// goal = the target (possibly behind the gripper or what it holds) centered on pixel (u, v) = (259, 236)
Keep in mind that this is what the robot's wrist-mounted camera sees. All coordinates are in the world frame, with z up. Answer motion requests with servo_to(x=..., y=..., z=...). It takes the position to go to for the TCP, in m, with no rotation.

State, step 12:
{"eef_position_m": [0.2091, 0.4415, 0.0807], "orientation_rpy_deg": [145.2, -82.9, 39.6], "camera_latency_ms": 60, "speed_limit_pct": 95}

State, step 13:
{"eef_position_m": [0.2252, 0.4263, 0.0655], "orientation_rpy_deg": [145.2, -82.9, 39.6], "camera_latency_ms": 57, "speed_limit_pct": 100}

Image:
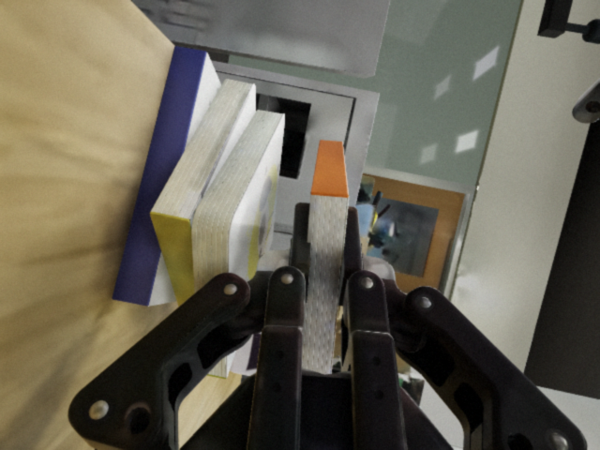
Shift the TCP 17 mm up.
servo_to(x=0.2252, y=0.4263, z=0.0825)
